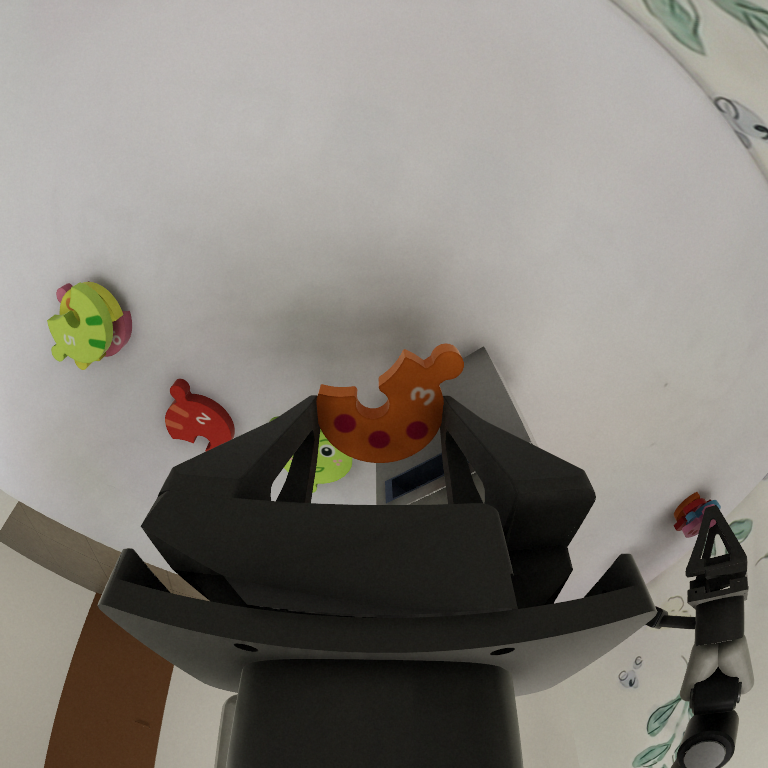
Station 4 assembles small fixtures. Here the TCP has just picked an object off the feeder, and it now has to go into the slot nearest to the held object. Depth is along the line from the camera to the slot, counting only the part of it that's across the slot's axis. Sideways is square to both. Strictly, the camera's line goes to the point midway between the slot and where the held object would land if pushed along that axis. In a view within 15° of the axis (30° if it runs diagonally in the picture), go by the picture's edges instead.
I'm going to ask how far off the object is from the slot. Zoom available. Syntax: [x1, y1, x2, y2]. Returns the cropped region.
[320, 340, 550, 570]
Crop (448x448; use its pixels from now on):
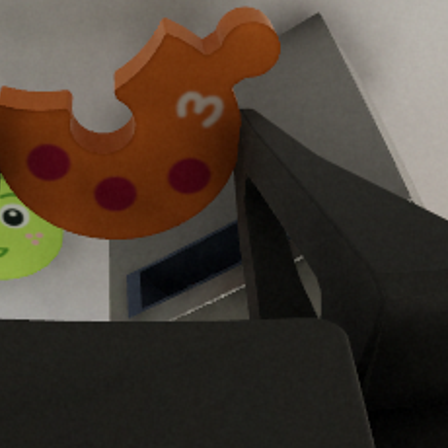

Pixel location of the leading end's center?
[183, 210]

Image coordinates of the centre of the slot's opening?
[222, 249]

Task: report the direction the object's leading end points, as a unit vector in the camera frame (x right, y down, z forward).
[0.58, 0.72, 0.38]

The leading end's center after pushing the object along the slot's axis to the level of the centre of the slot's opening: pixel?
[221, 251]

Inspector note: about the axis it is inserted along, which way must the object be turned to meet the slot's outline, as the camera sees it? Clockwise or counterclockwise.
clockwise

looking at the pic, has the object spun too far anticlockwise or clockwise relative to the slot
anticlockwise

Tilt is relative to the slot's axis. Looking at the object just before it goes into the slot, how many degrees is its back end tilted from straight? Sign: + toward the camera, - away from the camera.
-5°

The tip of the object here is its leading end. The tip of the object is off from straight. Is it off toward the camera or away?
toward

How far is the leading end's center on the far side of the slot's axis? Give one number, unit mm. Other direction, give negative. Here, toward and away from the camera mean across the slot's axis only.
0
